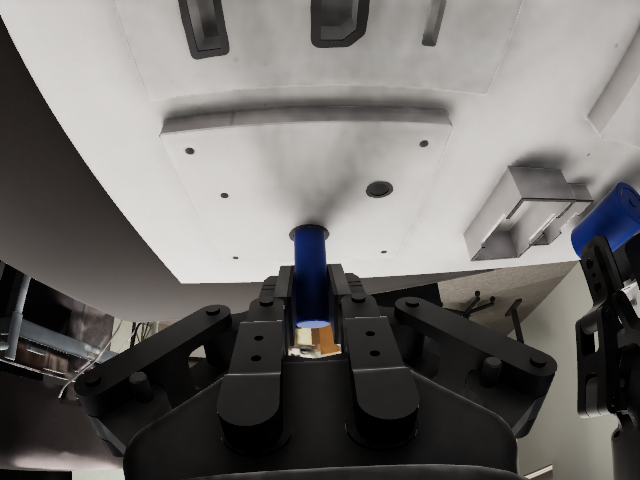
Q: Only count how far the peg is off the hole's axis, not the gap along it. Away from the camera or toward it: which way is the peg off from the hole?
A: toward
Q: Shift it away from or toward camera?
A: Away
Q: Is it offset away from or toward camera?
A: Toward
